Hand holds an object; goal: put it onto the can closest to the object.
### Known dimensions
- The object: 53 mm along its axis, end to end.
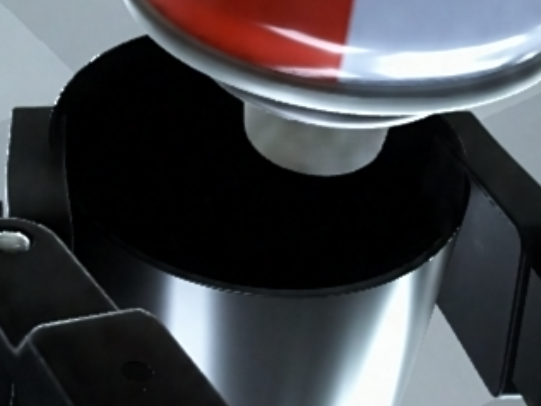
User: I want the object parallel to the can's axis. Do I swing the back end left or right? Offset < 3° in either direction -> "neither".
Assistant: neither
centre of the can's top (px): (312,134)
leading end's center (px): (251,139)
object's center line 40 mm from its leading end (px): (220,341)
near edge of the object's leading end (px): (224,287)
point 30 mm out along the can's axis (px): (284,297)
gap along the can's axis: 2.3 mm
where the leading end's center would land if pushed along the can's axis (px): (253,126)
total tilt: 1°
